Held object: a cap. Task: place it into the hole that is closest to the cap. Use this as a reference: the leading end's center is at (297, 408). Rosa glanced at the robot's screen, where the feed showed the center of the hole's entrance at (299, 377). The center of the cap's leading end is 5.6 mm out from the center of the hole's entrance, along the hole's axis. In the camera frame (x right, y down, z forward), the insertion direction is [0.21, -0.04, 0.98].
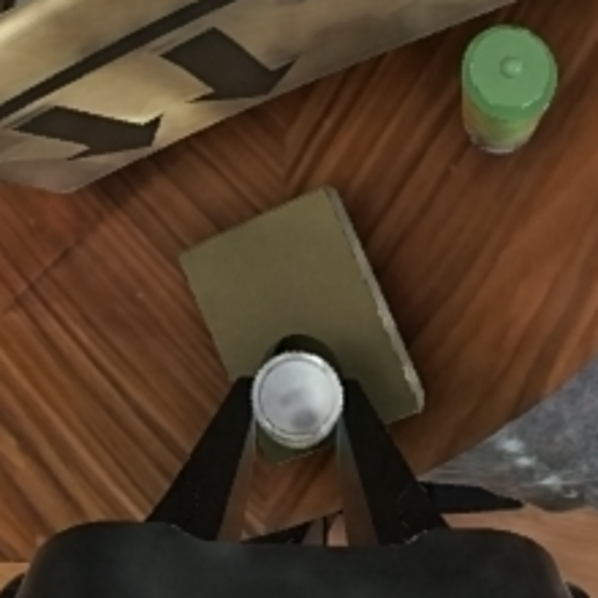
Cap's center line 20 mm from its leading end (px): (298, 398)
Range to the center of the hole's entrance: 17.9 cm
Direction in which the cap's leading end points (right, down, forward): [0.00, 0.30, 0.95]
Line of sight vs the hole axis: 16 degrees
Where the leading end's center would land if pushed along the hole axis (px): (301, 403)
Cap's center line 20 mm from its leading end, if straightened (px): (278, 431)
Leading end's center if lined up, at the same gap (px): (295, 381)
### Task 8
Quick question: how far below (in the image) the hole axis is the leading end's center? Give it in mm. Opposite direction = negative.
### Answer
6.6
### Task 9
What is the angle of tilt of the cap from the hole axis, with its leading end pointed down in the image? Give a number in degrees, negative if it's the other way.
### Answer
20
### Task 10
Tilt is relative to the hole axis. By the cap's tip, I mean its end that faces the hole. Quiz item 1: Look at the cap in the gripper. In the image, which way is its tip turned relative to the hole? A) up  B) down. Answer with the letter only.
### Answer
B
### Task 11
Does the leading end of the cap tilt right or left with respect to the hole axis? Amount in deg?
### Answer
Left, 12 degrees
